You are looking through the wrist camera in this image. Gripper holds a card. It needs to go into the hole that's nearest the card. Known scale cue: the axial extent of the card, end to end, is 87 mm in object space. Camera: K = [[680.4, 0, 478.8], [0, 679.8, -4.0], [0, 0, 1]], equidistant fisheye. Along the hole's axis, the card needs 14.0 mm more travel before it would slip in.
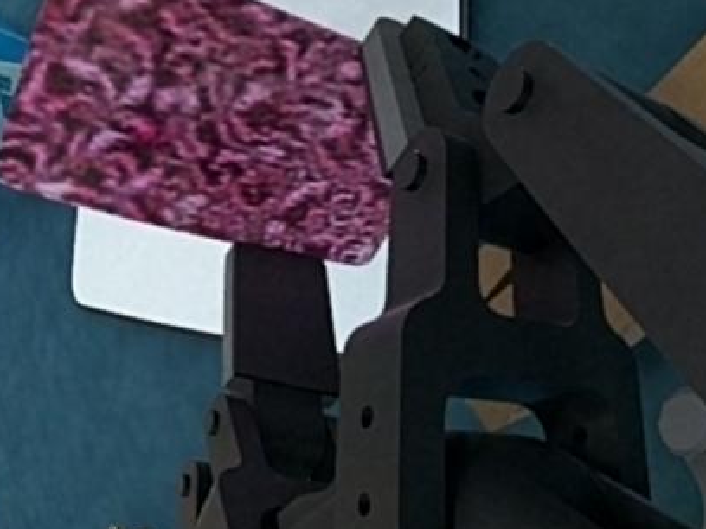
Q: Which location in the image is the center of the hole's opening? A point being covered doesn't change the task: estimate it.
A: (565, 224)
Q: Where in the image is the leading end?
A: (427, 185)
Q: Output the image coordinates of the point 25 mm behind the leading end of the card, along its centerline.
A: (328, 160)
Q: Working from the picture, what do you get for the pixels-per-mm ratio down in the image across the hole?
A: 4.5
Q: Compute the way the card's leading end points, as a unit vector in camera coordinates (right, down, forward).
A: [0.75, 0.35, 0.57]
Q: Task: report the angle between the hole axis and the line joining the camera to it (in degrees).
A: 20
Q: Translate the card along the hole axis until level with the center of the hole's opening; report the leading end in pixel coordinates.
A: (458, 192)
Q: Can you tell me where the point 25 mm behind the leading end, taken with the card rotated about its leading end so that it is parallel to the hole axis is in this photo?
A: (360, 167)
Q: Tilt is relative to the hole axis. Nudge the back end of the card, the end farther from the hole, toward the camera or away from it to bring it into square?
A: Toward the camera
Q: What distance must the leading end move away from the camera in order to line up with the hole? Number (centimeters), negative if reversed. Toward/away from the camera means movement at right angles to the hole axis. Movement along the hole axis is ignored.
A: -2.79
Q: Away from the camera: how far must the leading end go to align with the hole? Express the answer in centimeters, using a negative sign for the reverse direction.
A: -2.79
